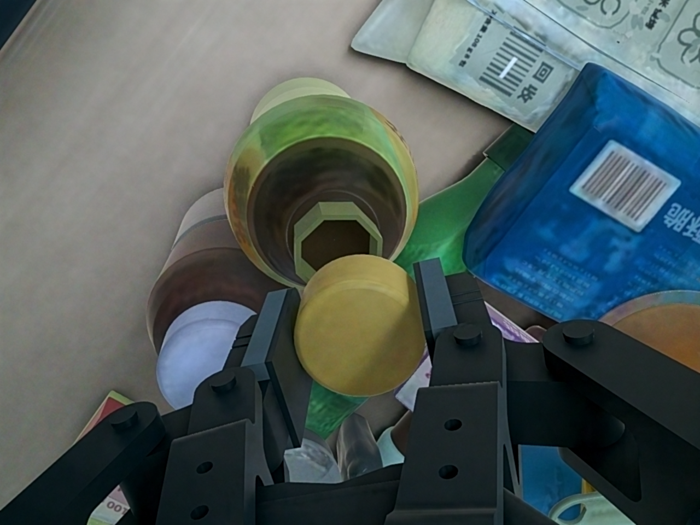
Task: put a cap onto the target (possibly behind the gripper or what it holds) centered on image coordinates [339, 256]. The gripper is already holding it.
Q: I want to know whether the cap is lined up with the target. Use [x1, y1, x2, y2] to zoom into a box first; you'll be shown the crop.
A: [250, 190, 480, 420]
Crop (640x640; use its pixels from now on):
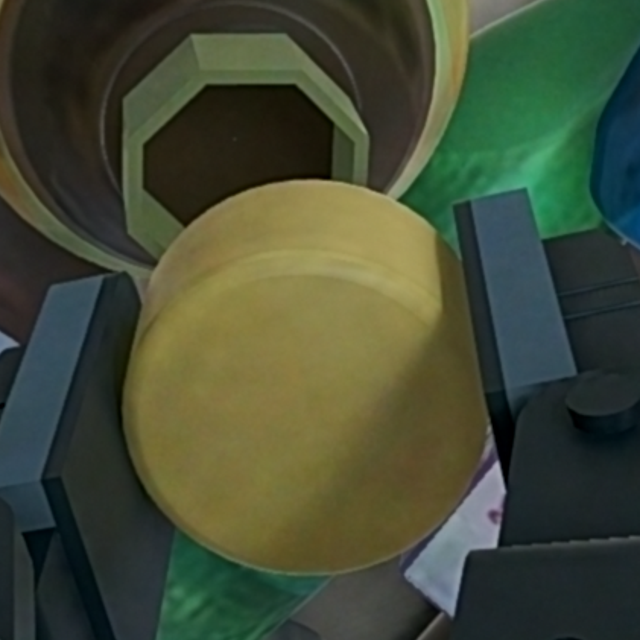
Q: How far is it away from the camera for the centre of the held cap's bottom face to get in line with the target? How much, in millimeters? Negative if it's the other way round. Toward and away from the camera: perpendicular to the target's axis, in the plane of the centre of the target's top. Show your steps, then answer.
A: Leading end at (311, 334), target at (248, 185)
Gap along the axis ≈ 20.5 mm
Pushed straight on, it lands at (284, 248)
Its miss has a component of 71.3 px further from the camera
Scale that way ≈ 9.24 px/mm
Offset = 71.3 / 9.24 = 7.7 mm
Final answer: -7.7
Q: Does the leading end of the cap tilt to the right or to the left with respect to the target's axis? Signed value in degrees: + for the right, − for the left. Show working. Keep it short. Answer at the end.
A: Leading end at (311, 334)
10 mm back along its center line: (307, 387)
If it were straight, that would be at (327, 384)
The difference has a component of 19.6 px to the left
At about 11.76 px/mm, that's 19.6 / 11.76 = 1.7 mm
Its tail end leans asin(1.7 / 10) = 10° that way, so its leading end points to the right
Final answer: 10
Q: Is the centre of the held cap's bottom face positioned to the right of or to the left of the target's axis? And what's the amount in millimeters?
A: Right, 1.6 mm
